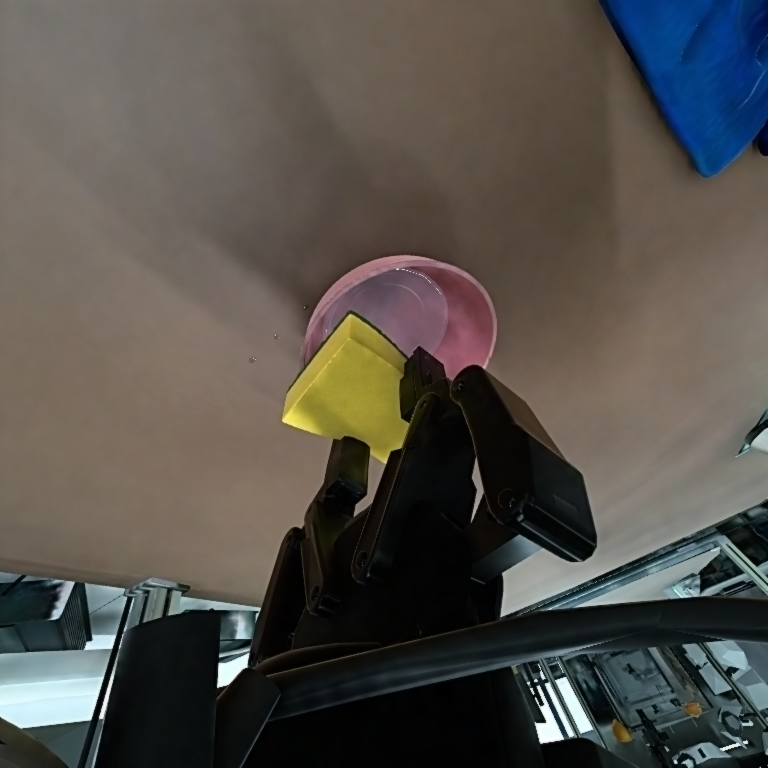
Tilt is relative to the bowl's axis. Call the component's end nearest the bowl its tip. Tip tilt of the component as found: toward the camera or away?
As found, the tip is tilted 5° away from the camera.

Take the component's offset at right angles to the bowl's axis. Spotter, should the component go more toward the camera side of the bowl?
Yes

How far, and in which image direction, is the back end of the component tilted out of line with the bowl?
8° to the left

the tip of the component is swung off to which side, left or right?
right

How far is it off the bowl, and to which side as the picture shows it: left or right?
19.7 mm to the left
